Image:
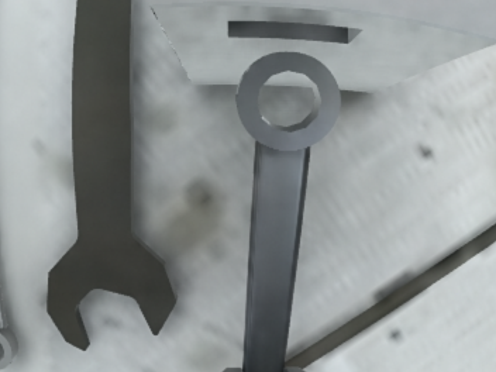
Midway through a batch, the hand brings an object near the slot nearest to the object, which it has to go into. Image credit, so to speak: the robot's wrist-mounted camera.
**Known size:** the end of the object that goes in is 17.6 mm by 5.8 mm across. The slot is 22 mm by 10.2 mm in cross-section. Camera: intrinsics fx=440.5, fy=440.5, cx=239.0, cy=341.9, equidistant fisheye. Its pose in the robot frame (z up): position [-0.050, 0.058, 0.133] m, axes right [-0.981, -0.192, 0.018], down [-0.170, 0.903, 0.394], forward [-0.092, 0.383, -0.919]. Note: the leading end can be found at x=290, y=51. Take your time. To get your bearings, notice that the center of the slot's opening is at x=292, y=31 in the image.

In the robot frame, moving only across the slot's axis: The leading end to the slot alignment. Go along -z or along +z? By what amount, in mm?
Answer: -z, 0.1 mm
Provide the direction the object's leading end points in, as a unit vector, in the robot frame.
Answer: [0.16, -0.95, 0.25]
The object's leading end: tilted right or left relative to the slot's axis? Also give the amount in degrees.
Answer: right, 3°
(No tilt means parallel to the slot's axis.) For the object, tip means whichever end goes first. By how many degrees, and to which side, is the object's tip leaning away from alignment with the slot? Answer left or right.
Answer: 3 degrees, right
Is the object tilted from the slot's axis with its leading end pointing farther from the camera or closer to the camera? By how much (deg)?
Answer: closer, 14°
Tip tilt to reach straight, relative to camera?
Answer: 14° away from the camera.
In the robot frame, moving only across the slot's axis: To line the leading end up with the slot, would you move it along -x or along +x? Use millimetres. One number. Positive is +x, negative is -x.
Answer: -0.4
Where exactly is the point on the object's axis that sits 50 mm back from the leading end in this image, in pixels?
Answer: x=273, y=298
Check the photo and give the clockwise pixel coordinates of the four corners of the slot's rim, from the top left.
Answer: x=227, y=20, x=363, y=29, x=348, y=44, x=227, y=37
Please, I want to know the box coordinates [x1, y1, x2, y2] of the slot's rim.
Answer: [227, 20, 363, 44]
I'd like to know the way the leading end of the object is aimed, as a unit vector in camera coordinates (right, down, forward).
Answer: [0.03, -0.79, -0.61]
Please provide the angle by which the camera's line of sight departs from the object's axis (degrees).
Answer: 90°
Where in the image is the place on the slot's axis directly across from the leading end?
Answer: x=292, y=52
